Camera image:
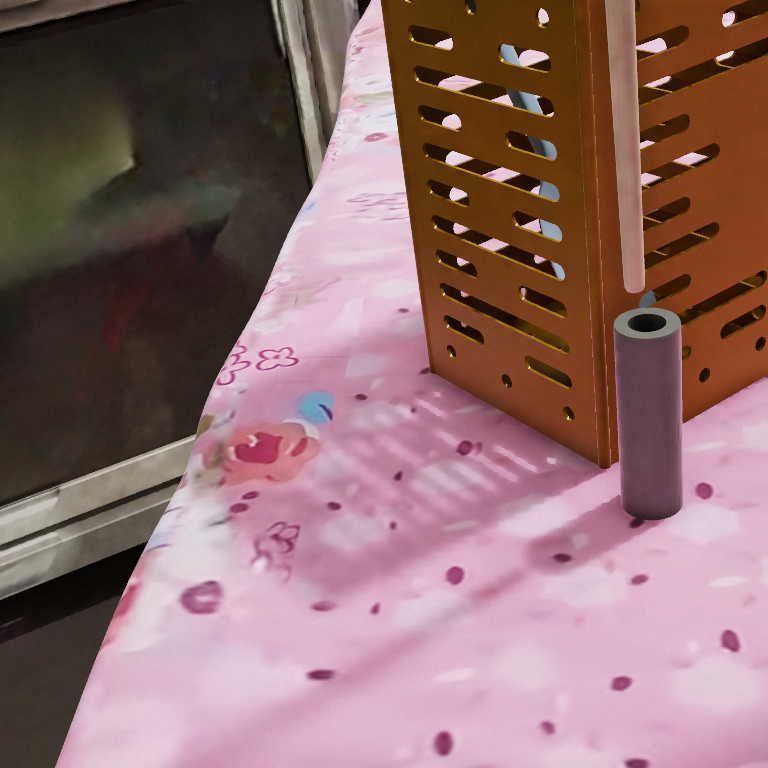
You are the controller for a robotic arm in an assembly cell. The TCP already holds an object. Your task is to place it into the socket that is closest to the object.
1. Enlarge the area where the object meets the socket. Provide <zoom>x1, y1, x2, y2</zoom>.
<zoom>530, 140, 740, 350</zoom>
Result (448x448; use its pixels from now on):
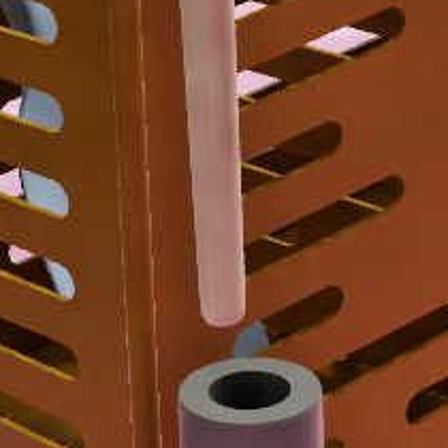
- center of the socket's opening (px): x=249, y=390
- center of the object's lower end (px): x=223, y=319
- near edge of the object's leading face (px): x=223, y=330
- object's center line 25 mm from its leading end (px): x=212, y=102
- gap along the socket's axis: 9.8 mm
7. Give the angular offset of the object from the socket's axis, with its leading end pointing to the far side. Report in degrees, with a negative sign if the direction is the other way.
4.3
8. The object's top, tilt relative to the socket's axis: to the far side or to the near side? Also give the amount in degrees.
near side, 4.3°
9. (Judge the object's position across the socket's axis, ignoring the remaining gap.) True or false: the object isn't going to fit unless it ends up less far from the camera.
False
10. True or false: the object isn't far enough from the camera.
True
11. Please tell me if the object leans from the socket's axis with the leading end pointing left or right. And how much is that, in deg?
right, 0.9°
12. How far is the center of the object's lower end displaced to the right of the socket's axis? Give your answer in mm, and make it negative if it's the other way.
-2.4
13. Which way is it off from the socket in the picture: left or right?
Left
